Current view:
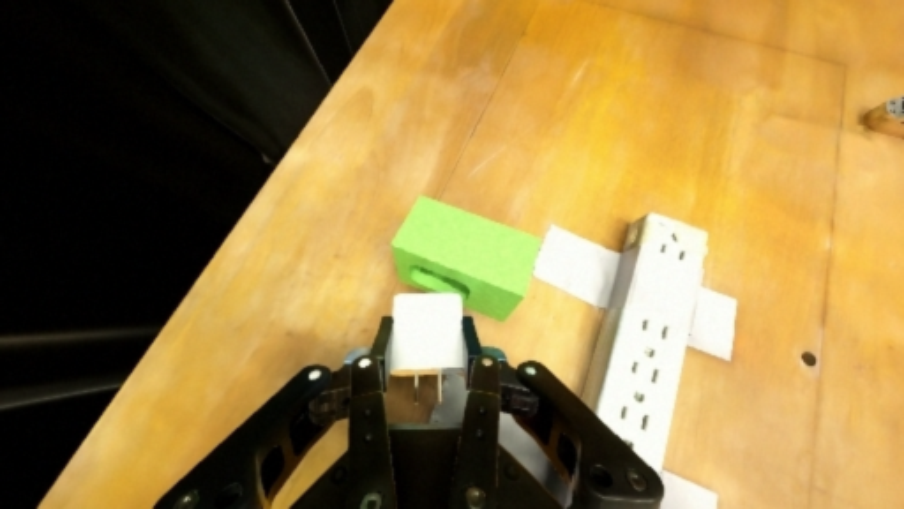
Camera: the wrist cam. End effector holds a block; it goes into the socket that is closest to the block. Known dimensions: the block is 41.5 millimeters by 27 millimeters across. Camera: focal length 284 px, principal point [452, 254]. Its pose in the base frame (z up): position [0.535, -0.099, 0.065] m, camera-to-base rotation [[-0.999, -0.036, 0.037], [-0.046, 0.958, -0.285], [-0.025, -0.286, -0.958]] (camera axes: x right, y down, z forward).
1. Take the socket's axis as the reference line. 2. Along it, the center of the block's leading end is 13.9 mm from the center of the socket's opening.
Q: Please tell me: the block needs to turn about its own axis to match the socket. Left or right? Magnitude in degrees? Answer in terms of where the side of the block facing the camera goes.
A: Left, 1°

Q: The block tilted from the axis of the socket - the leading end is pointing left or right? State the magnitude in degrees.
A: Left, 24°

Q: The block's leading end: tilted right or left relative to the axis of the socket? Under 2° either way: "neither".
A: Left

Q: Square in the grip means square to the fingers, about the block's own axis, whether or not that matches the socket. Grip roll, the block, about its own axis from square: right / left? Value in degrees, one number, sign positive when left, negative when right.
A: 0

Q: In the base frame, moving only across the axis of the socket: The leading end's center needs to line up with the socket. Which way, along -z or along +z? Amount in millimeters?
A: Unclear from this view: probably between 3 mm -z and 10 mm +z. I'd look again from closer, or from another side.

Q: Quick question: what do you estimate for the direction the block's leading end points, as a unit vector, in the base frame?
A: [0.09, -0.97, -0.21]

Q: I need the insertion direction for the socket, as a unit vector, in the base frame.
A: [-0.32, -0.92, -0.24]

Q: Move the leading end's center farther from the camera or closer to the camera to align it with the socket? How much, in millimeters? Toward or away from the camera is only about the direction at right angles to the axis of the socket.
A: Hard to tell from this view: probably between 6 mm closer and 7 mm farther. I'd look again from closer, or from another side.
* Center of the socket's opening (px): [438, 283]
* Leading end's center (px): [427, 300]
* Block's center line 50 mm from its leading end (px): [428, 388]
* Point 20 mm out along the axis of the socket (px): [426, 310]
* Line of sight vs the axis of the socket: 68°
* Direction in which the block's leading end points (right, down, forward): [-0.04, -0.87, 0.48]
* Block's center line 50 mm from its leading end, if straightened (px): [390, 381]
